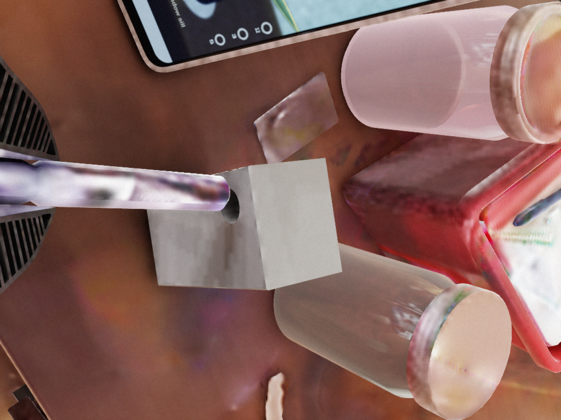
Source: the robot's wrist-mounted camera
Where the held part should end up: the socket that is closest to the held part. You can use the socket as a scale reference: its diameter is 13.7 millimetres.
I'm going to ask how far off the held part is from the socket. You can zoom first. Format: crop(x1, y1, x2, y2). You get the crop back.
crop(110, 70, 300, 260)
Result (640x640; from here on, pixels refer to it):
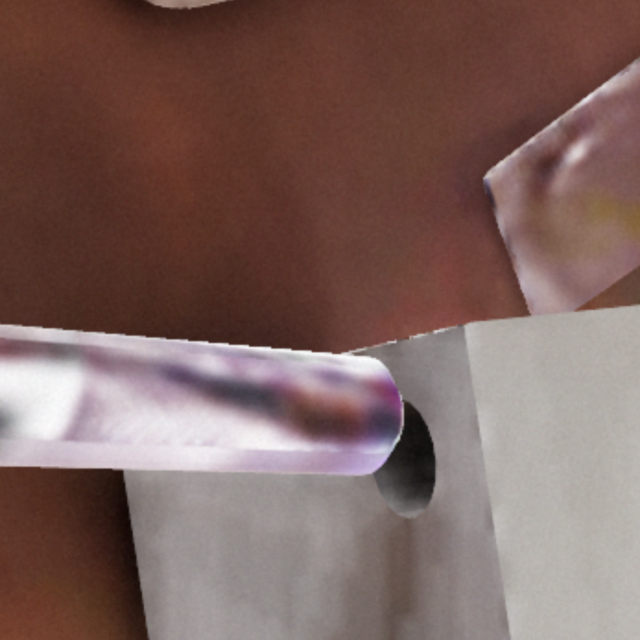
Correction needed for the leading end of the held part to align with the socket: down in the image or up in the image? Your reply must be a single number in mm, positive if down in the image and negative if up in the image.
5
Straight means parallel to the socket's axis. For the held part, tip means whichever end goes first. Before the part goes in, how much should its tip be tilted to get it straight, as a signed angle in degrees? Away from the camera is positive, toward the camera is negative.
-4°
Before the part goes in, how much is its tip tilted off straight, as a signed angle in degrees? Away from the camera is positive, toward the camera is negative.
+4°
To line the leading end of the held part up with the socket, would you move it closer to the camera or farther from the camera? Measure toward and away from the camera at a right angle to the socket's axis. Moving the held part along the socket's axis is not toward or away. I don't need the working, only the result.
Farther
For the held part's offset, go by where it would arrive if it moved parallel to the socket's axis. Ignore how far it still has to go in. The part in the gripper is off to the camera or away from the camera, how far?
To the camera, 6 mm.
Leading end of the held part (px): (382, 417)
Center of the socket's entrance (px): (402, 458)
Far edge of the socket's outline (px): (370, 462)
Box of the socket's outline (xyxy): [370, 398, 436, 518]
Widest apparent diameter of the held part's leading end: 100 px
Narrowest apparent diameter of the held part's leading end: 58 px
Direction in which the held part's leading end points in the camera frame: [0.76, 0.03, 0.65]
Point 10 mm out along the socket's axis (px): (327, 469)
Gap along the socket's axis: 5 mm
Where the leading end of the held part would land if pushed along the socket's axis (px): (423, 411)
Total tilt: 10 degrees
